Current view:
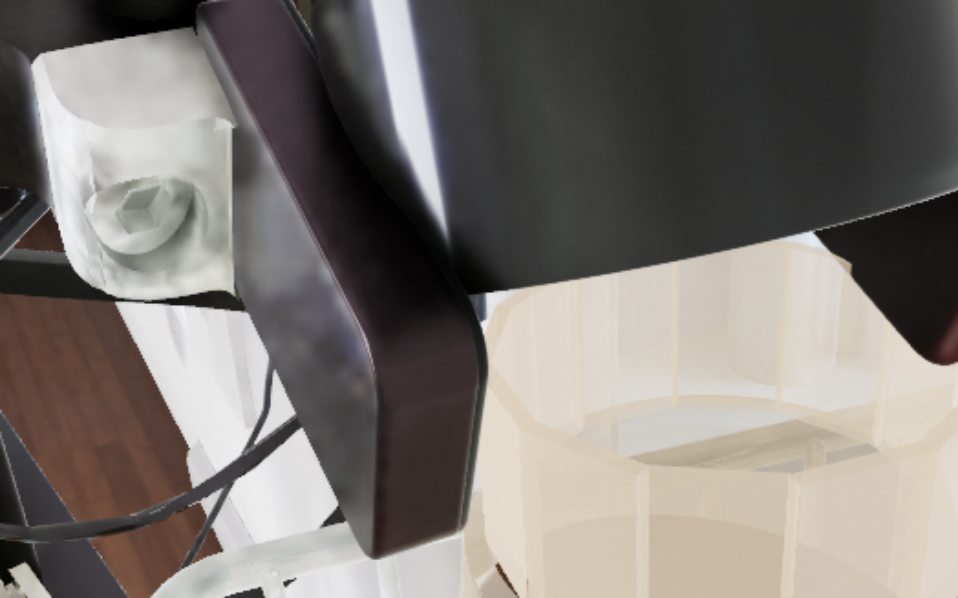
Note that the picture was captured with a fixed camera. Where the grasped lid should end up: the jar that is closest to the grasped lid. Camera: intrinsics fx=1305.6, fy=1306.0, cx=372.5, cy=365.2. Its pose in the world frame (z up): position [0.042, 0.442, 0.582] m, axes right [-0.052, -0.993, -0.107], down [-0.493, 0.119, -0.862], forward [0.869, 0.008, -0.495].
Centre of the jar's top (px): (723, 338)
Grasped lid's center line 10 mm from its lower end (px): (649, 81)
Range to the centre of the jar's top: 10.2 cm
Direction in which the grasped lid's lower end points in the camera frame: [0.23, 0.96, 0.15]
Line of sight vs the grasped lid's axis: 84 degrees
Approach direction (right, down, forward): [0.11, 0.86, 0.50]
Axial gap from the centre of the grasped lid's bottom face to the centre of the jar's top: 10.9 mm
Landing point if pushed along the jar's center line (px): (675, 357)
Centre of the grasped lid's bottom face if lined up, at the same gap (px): (727, 205)
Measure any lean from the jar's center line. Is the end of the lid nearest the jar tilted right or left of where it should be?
right
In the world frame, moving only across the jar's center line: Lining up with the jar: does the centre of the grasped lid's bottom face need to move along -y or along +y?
-y
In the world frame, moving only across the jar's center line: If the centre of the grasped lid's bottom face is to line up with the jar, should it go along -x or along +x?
+x
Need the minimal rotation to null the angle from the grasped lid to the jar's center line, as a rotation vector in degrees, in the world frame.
[6, -21, 0]
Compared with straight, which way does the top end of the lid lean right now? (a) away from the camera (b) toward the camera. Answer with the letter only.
a
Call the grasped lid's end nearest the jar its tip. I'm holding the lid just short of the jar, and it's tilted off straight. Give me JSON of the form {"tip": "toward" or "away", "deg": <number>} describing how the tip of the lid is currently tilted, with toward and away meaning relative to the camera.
{"tip": "toward", "deg": 19}
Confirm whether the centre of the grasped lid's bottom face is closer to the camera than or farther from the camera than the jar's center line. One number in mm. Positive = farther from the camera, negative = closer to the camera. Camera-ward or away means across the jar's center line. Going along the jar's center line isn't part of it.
-2.9
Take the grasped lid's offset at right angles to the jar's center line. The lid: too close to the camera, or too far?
Too close
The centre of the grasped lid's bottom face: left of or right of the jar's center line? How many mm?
3.4 mm left
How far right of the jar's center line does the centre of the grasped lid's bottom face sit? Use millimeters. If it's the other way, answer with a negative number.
-3.4
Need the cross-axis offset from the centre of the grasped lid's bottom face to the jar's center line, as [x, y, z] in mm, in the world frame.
[1.9, -4.1, 0.0]
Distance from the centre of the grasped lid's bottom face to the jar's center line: 4.5 mm
